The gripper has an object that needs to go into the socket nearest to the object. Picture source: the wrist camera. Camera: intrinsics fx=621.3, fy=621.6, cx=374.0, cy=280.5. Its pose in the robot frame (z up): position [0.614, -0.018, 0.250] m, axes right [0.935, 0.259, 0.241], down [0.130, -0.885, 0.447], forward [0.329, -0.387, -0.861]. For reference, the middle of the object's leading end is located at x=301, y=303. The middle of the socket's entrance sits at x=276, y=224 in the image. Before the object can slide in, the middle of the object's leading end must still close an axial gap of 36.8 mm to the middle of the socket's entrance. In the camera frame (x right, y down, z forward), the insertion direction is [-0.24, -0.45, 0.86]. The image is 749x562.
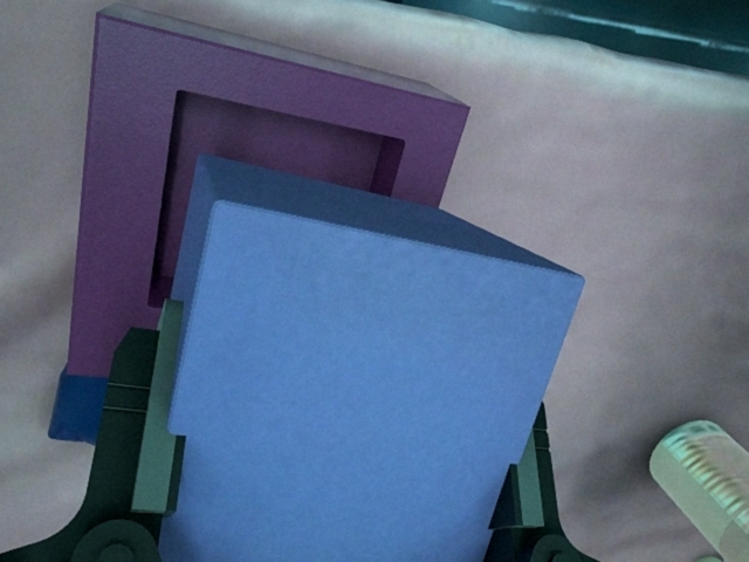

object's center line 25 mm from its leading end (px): x=319, y=335
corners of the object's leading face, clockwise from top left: x=198, y=151, x=445, y=209, x=383, y=424, x=149, y=401
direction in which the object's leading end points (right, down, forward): [-0.29, -0.29, 0.91]
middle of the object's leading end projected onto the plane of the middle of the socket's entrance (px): x=286, y=250
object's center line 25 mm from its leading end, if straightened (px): x=315, y=350
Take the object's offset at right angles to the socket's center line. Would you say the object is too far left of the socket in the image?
No
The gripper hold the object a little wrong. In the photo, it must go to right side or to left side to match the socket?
Left side
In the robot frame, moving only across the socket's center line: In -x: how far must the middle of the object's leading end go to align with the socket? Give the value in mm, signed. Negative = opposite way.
5.2
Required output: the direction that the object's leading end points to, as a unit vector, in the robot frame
[-0.01, -0.17, -0.99]
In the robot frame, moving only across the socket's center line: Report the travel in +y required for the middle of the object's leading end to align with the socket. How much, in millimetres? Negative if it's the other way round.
8.6
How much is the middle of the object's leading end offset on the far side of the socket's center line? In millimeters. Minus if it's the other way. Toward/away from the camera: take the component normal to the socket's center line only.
10.0
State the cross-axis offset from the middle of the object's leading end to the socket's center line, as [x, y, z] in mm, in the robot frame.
[-5.2, 8.6, 0.0]
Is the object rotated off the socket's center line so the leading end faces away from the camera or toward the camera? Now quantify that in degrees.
9° away
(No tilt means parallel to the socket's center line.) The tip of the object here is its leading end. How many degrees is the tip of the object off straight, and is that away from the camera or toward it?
9°, away from the camera
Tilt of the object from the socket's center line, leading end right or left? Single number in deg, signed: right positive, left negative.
-5
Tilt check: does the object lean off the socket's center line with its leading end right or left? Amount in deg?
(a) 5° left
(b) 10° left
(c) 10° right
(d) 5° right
a
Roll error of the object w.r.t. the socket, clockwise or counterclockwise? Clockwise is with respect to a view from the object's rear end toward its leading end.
clockwise
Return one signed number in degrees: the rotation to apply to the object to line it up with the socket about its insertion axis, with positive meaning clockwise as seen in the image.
-2
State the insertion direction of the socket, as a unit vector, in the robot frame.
[0.00, 0.00, -1.00]
